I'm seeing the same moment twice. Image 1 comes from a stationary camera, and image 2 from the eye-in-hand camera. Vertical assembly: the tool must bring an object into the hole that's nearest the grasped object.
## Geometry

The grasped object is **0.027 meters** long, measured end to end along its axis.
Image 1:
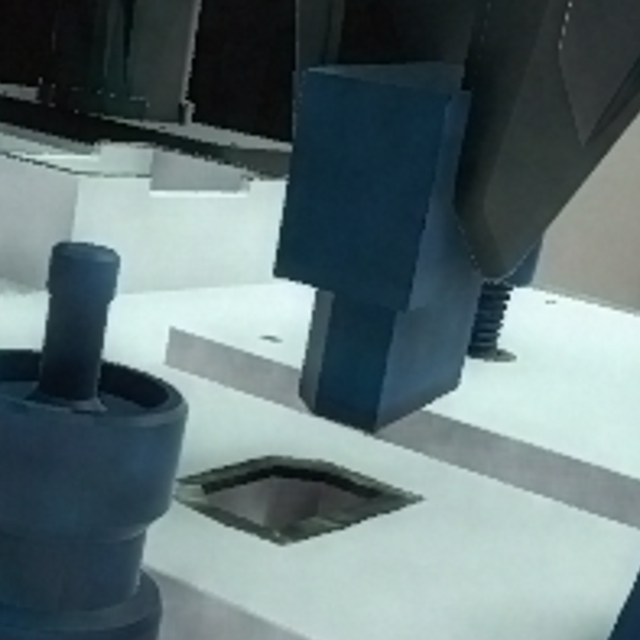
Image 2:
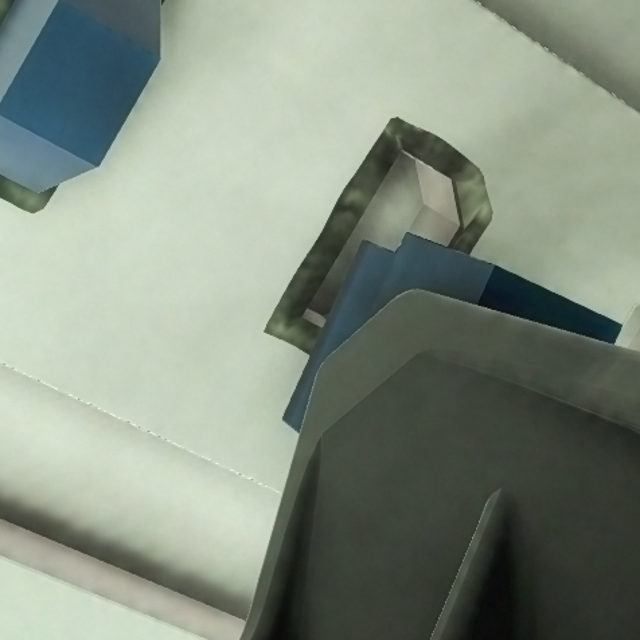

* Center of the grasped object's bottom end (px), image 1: [372, 395]
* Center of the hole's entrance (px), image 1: [285, 492]
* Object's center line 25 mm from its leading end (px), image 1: [430, 99]
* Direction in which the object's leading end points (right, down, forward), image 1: [-0.10, 0.88, 0.46]
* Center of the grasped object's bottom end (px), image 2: [364, 346]
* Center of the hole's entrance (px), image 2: [392, 257]
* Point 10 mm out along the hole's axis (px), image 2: [433, 286]
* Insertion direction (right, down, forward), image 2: [-0.34, -0.25, 0.91]
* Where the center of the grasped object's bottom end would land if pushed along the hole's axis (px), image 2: [333, 319]
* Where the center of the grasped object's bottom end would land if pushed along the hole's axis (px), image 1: [351, 486]
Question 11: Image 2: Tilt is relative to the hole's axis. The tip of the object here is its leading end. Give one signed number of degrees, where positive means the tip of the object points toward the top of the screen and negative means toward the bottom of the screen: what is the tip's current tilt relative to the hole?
-5
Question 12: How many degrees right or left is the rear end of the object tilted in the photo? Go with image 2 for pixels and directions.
2° right.
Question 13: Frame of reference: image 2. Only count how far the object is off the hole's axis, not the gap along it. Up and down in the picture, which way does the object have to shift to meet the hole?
Up
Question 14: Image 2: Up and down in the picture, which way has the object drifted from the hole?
Down
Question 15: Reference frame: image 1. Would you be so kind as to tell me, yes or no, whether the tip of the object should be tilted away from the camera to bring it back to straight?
No
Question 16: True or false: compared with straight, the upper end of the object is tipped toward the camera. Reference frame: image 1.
True
